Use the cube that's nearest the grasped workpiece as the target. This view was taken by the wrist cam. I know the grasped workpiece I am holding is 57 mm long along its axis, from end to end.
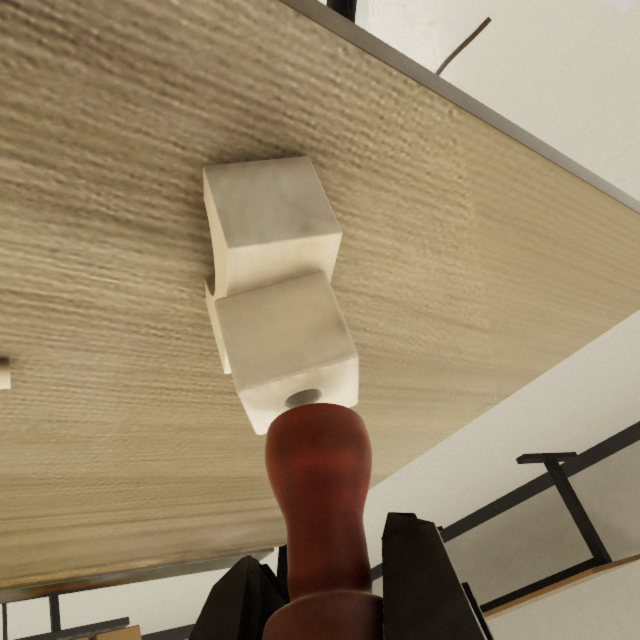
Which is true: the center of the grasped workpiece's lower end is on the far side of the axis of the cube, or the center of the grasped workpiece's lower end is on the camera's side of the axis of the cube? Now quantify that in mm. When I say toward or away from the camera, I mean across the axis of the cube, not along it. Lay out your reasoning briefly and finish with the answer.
Leading end at [316, 430], cube at [304, 400]
Gap along the axis ≈ 10.9 mm
Pushed straight on, it lands at [303, 391]
Its miss has a component of 9.1 px towards the camera
Scale that way ≈ 1.65 px/mm
Offset = 9.1 / 1.65 = 5.5 mm
Answer: camera's side, 5.5 mm

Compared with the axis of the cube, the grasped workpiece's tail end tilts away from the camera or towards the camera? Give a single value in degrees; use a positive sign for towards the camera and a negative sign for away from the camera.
13

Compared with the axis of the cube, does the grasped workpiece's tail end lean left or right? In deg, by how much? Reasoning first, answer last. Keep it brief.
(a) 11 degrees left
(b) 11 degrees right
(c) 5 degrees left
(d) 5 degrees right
Leading end at [316, 430]
30 mm back along its center line: [327, 554]
If it were straight, that would be at [357, 556]
The difference has a component of 27.7 px left
At about 4.78 px/mm, that's 27.7 / 4.78 = 5.8 mm
Its tail end leans asin(5.8 / 30) = 11° that way, so its leading end points right
Answer: a
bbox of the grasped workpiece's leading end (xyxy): [266, 400, 365, 457]
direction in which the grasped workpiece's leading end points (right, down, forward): [-0.08, -0.72, 0.69]
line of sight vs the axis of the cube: 66 degrees
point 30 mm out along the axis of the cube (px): [341, 513]
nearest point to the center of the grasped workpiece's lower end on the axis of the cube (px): [316, 439]
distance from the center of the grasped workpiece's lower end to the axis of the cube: 5.5 mm
